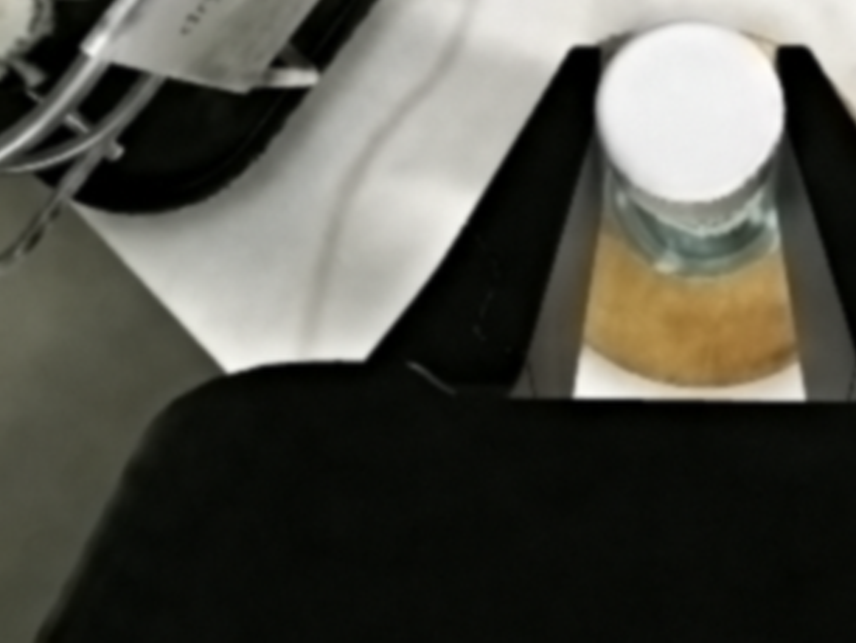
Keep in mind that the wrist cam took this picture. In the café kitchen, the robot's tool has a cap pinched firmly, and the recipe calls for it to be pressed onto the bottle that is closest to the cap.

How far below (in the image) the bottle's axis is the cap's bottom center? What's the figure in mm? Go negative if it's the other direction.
-4.9
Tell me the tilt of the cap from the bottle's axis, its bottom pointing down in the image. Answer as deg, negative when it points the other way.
7
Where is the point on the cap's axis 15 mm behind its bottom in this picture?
(689, 118)
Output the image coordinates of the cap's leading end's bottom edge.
(690, 223)
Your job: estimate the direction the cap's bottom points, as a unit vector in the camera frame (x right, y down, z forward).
[0.07, 0.17, 0.98]
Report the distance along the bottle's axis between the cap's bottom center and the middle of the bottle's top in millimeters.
Unclear when looking along the axis: about 7 to 26 mm. A look from the side would settle it.
